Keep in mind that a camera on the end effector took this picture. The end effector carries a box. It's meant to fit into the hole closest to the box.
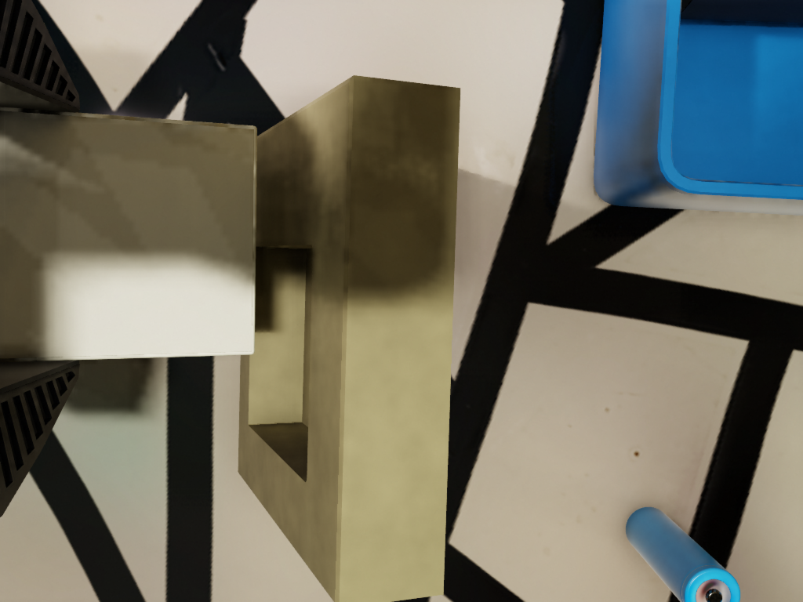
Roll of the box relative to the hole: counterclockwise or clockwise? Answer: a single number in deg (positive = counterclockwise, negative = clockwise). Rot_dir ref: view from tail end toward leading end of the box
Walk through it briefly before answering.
Across its leading end, its midline runs from (229, 338) to (231, 140)
Matched to the hole, that would run from (230, 338) to (231, 140)
So it's rolled about 1° clockwise
So: -1
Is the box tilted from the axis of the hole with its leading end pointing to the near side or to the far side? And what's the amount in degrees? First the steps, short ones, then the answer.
If it were straight, the box would be seen about 80° from end-on
It's seen about 80° from end-on
Its tail end leans 80 - 80 = 0°
So: 0°
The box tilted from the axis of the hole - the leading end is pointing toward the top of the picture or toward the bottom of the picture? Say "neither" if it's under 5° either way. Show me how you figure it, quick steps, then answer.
Leading end at (230, 240)
50 mm back along its center line: (45, 236)
If it were straight, that would be at (45, 233)
The difference has a component of 3.0 px toward the bottom of the picture
At about 3.68 px/mm, that's 3.0 / 3.68 = 0.8 mm
Its tail end leans asin(0.8 / 50) = 1° that way, so its leading end points toward the top of the picture
So: neither
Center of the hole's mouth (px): (275, 348)
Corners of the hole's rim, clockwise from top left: (252, 246), (312, 244), (306, 483), (248, 425)
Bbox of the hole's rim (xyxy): [248, 244, 312, 483]
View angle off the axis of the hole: 77°
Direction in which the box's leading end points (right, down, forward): [0.93, -0.01, 0.38]
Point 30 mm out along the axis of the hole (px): (171, 349)
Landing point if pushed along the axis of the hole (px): (274, 241)
